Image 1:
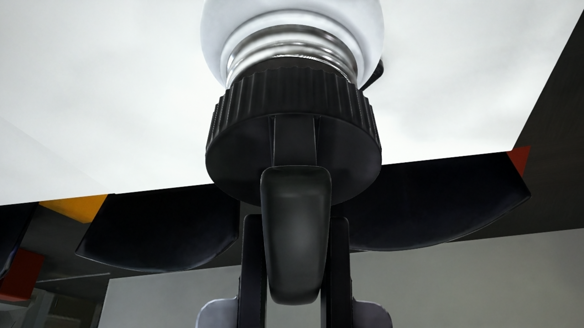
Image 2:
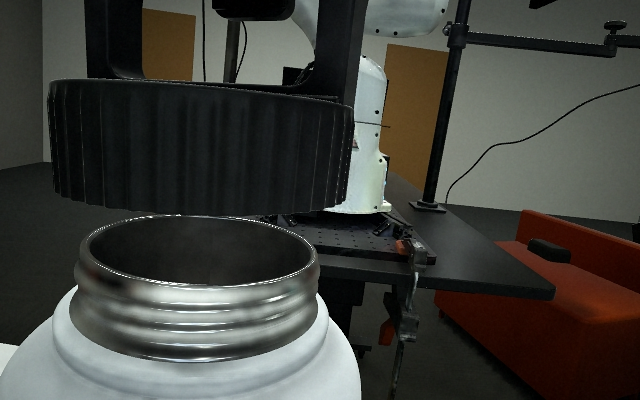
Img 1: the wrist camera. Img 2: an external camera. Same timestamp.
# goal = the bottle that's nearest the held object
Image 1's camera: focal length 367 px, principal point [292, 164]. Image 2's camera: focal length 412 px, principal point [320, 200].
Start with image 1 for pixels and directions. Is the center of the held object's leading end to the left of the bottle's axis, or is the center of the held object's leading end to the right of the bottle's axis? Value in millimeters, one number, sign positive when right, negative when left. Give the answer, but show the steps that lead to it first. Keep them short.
Leading end at [293, 127], bottle at [291, 103]
Gap along the axis ≈ 13.5 mm
Pushed straight on, it lands at [293, 103]
Its miss has a component of 2.1 px right
Scale that way ≈ 2.24 px/mm
Offset = 2.1 / 2.24 = 0.9 mm
=> 0.9

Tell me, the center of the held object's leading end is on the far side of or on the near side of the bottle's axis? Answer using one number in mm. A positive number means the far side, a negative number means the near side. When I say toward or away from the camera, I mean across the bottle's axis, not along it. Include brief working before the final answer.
Image 1: leading end at [293, 127], bottle at [291, 103]
Image 2: leading end at [212, 188], bottle at [207, 240]
Let g be the gap along the axis, d the offset away from image 1's camera, and s the offset to the right in image 1
s ≈ 1.0 mm
In image 1 it looks 10.1 mm out along the axis: 0.77 g + 0.64 d = 10.1
In image 2 it looks 13.2 mm out along the axis: 0.95 g - 0.16 d + 0.26 s = 13.2
Solving: g = 13.5 mm, d = -0.5 mm
=> -0.5

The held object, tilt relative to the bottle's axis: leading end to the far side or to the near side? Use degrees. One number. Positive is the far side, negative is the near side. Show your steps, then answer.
Leading end at [293, 127]
50 mm back along its center line: [294, 237]
If it were straight, that would be at [292, 240]
The difference has a component of 2.9 px to the near side
At about 0.94 px/mm, that's 2.9 / 0.94 = 3.1 mm
Its tail end leans asin(3.1 / 50) = 4° that way, so its leading end points to the far side
=> 4
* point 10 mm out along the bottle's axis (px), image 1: [291, 121]
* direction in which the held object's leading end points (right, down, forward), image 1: [0.00, -0.83, 0.56]
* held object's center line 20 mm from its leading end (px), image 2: [215, 108]
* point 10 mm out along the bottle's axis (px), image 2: [210, 203]
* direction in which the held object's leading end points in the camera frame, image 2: [-0.07, 0.98, 0.16]
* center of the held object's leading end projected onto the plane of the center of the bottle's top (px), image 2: [208, 239]
